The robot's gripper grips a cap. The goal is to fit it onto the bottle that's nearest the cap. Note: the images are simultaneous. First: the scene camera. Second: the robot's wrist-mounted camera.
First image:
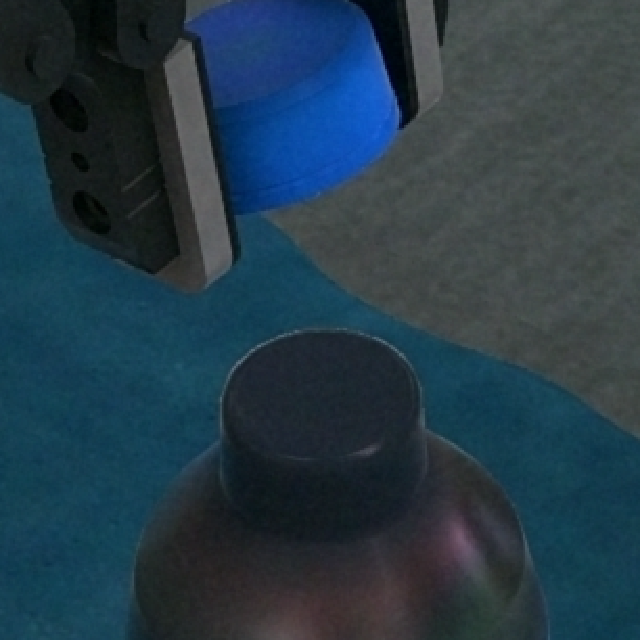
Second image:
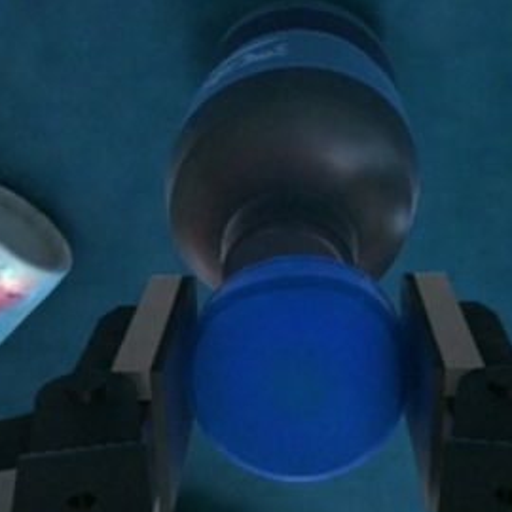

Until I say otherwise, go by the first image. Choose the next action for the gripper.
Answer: Tilt the cap's tail end 12 degrees right and 12 degrees towards the camera, pivoting on its leading end. Shift the cap 5 mm right and 7 mm towards the camera. Then push it straight on.
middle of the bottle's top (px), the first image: (320, 391)
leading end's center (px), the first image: (272, 146)
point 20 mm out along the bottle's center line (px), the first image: (315, 282)
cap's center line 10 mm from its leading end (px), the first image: (251, 80)
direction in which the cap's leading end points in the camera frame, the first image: [0.28, 0.82, 0.50]
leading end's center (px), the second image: (298, 352)
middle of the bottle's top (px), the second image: (289, 282)
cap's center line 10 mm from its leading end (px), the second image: (299, 370)
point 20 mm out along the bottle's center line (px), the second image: (288, 335)
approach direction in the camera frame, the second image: [-0.01, -0.45, 0.90]
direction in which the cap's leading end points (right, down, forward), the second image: [-0.02, -0.16, 0.99]
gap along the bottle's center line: 38 mm
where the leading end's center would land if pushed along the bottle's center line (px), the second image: (297, 247)
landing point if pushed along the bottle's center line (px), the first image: (285, 359)
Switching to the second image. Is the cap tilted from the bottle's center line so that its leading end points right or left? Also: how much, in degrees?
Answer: 0 degrees
